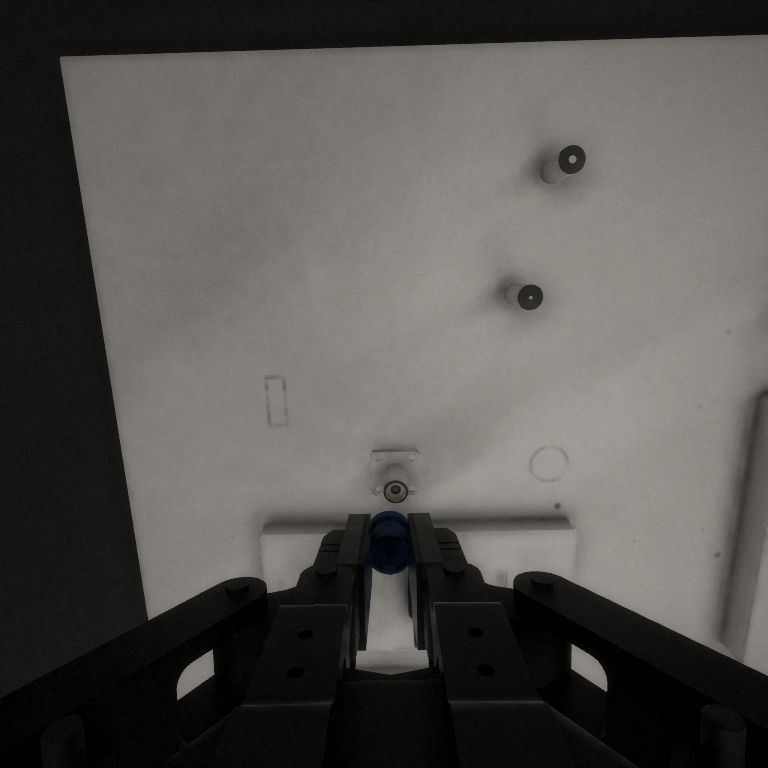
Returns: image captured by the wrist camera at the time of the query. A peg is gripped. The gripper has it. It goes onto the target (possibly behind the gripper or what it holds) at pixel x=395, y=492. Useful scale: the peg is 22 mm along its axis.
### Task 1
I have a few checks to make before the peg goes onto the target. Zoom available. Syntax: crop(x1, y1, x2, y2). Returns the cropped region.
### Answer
crop(320, 420, 480, 580)
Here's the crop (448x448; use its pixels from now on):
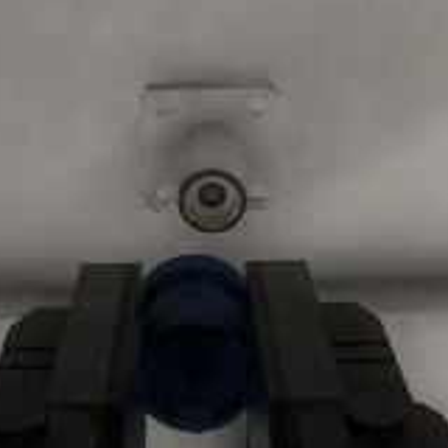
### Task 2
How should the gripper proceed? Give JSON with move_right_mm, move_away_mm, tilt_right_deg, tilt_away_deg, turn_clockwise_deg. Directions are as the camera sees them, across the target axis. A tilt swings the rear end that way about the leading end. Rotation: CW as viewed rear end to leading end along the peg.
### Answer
{"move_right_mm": 2.4, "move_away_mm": -9.8, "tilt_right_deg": -1, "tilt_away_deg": 1, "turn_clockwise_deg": 0}
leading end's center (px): [194, 307]
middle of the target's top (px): [212, 202]
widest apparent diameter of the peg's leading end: 122 px
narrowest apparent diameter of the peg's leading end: 110 px
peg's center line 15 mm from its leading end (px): [195, 379]
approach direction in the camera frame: [0.01, -0.23, 0.97]
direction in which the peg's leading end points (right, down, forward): [0.00, -0.22, 0.98]
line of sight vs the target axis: 26 deg
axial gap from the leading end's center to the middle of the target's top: 7 mm
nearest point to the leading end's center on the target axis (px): [213, 230]
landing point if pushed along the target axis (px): [194, 276]
